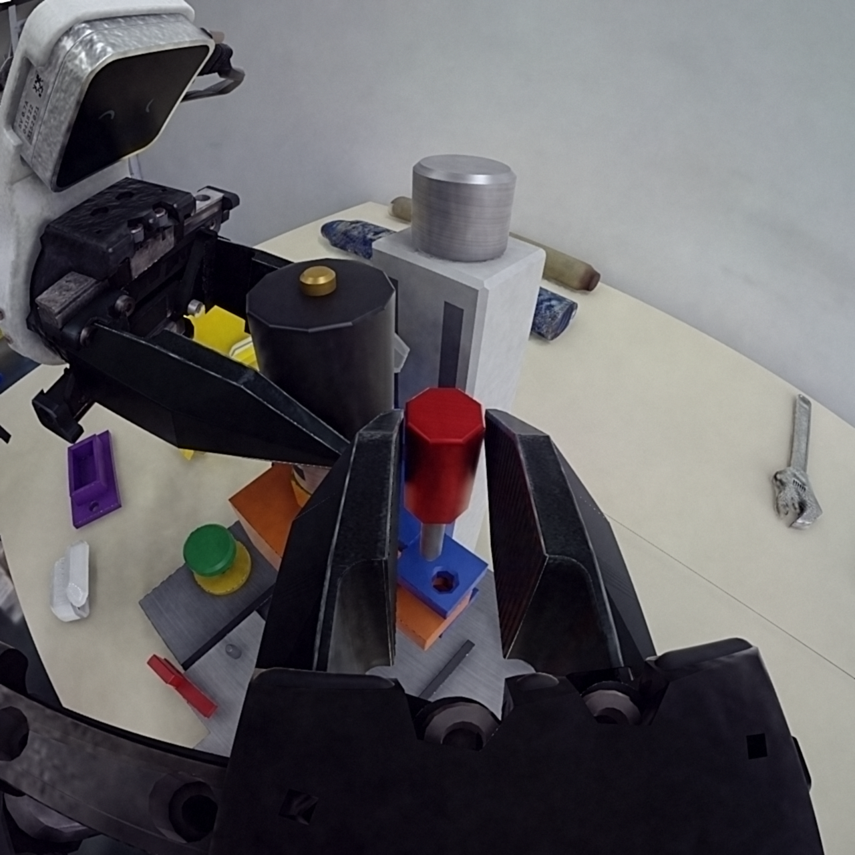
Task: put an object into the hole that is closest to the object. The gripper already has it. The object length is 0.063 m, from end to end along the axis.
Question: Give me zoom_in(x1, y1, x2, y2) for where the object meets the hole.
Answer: zoom_in(370, 510, 500, 640)
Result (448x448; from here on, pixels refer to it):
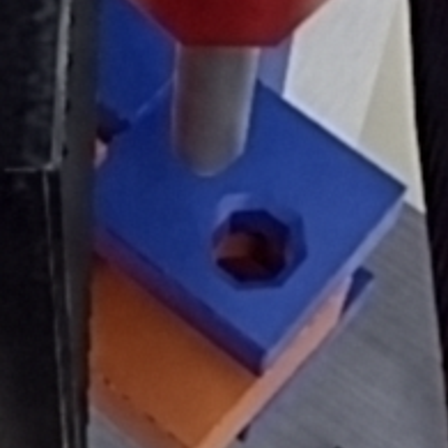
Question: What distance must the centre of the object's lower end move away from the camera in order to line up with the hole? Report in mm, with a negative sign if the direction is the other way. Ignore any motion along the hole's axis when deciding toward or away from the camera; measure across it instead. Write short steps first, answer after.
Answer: Leading end at (204, 163), hole at (253, 240)
Gap along the axis ≈ 9.9 mm
Pushed straight in, it lands at (200, 209)
Its miss has a component of 23.9 px farther from the camera
Scale that way ≈ 9.73 px/mm
Offset = 23.9 / 9.73 = 2.5 mm
=> -2.5
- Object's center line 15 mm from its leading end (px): (213, 83)
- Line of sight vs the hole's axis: 23°
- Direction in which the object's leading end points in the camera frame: [-0.04, 0.67, 0.74]
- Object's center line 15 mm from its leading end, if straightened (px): (213, 81)
